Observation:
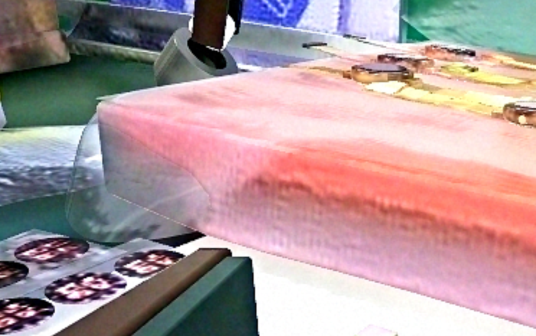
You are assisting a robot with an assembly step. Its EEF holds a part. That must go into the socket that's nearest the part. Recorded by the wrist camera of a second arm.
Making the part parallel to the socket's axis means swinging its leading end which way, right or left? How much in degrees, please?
1° right

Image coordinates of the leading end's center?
(206, 35)

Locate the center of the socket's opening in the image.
(207, 53)

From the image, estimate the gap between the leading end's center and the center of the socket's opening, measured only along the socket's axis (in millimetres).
11.2

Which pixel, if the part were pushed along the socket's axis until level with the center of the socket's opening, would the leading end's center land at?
(199, 46)
